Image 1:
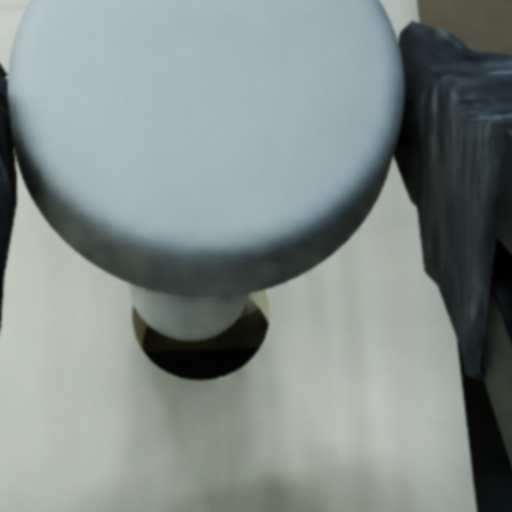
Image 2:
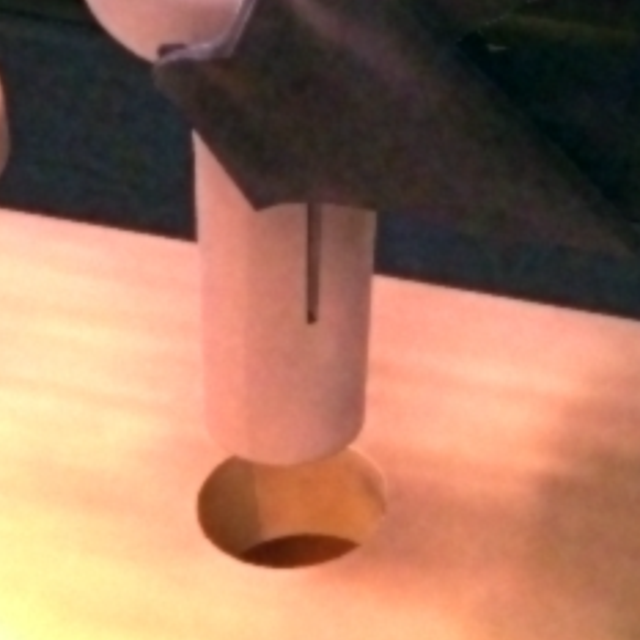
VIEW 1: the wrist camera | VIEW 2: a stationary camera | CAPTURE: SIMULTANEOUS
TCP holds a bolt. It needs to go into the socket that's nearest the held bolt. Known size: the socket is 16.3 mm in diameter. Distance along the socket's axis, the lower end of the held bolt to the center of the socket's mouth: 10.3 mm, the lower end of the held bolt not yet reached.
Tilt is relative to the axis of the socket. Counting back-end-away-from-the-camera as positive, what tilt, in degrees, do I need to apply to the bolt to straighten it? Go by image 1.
4 degrees

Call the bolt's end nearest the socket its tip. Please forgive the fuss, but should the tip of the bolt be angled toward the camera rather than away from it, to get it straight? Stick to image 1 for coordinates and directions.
Yes

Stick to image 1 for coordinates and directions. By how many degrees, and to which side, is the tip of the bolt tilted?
5° to the left

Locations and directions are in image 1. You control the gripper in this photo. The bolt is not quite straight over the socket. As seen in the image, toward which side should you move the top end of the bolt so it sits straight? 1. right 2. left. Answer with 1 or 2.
2

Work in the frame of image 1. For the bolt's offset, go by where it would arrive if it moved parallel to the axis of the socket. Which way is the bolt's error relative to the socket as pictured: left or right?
Left

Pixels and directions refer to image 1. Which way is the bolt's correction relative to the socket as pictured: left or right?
Right
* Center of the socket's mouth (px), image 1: (200,313)
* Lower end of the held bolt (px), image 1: (189,283)
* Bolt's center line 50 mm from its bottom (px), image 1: (204,95)
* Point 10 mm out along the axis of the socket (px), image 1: (194,281)
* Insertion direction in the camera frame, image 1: [0.11, 0.50, 0.86]
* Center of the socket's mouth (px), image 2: (291,501)
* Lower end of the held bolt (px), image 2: (283,418)
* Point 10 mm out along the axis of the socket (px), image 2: (282,416)
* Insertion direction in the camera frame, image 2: [0.10, 0.72, 0.68]
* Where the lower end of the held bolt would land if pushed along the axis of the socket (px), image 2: (293,506)
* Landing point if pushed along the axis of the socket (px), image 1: (196,315)

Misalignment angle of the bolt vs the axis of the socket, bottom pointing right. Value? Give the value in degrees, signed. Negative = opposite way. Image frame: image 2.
-5

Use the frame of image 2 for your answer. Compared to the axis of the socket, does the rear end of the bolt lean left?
No
